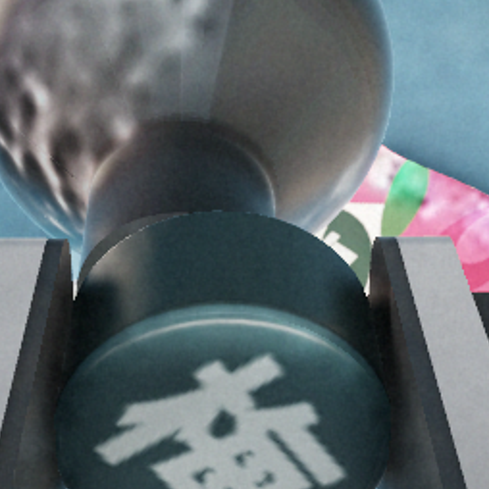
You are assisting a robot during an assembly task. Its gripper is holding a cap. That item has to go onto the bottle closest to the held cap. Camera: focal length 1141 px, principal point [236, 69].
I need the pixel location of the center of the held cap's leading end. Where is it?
[221, 337]
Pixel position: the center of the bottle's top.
[179, 296]
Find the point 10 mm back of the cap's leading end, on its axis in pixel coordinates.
[222, 409]
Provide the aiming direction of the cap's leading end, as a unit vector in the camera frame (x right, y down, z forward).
[-0.02, -0.44, 0.90]
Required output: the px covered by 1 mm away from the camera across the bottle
6.7
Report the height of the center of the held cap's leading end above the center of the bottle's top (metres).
0.0183
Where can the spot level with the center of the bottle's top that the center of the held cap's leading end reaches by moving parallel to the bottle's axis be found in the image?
[218, 223]
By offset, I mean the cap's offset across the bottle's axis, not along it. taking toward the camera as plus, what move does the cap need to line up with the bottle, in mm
-10.4 mm
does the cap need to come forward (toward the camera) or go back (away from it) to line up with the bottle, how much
back, 10.4 mm
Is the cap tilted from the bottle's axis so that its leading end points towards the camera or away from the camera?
Away
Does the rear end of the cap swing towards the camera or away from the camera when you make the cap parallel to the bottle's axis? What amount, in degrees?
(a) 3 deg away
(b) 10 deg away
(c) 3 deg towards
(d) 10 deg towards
a
